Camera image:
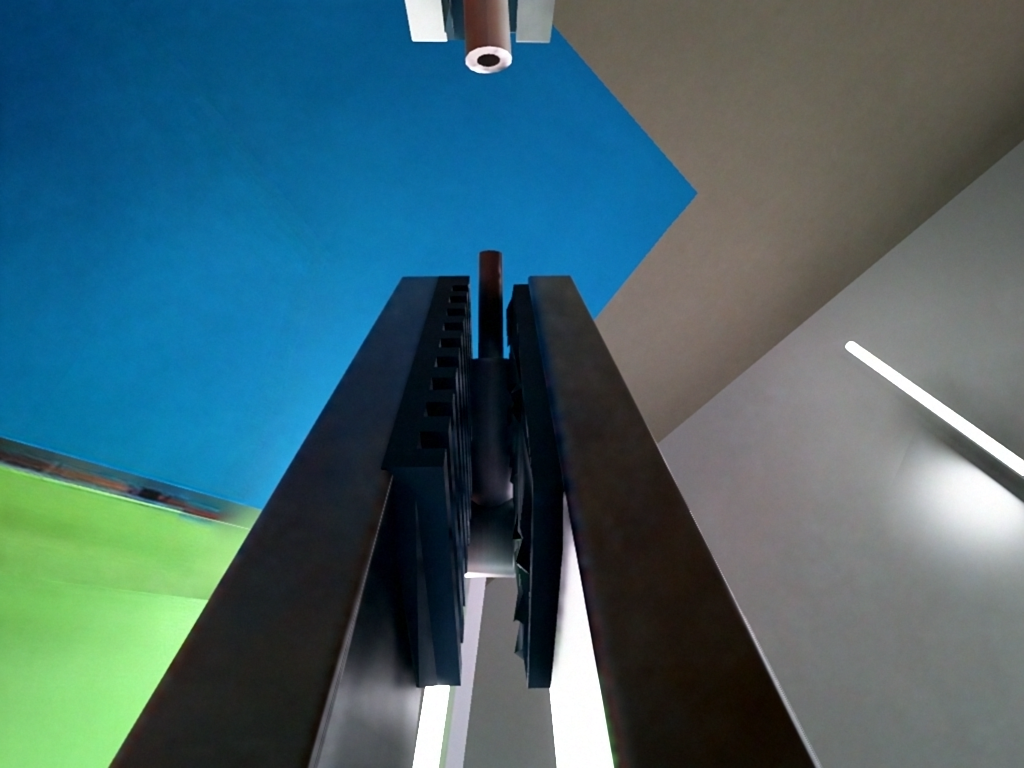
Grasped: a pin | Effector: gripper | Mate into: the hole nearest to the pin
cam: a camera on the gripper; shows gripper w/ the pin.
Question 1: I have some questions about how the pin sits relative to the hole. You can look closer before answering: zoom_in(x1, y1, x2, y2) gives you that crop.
zoom_in(190, 0, 780, 590)
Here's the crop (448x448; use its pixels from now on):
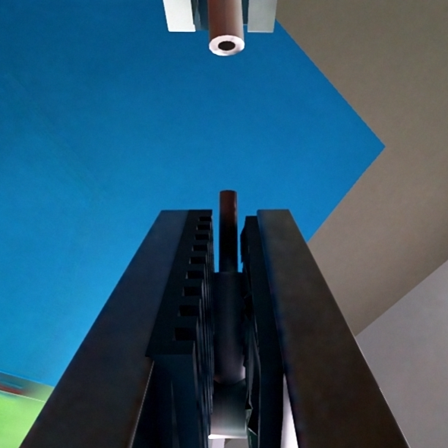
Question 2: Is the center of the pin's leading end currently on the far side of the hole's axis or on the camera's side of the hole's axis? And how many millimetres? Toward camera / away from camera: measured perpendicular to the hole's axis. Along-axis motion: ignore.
camera's side, 3 mm
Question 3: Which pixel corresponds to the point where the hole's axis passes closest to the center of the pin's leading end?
(227, 194)
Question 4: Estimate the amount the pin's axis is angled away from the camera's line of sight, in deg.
72.3°
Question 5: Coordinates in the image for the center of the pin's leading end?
(228, 191)
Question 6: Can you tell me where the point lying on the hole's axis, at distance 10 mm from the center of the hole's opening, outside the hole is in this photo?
(227, 99)
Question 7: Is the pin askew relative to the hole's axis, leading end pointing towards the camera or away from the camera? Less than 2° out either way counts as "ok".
away
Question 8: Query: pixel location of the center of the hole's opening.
(226, 45)
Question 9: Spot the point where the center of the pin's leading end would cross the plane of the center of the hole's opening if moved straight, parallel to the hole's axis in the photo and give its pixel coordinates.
(226, 36)
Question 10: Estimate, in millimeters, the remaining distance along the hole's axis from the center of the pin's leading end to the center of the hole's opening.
27 mm
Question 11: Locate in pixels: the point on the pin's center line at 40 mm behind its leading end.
(229, 419)
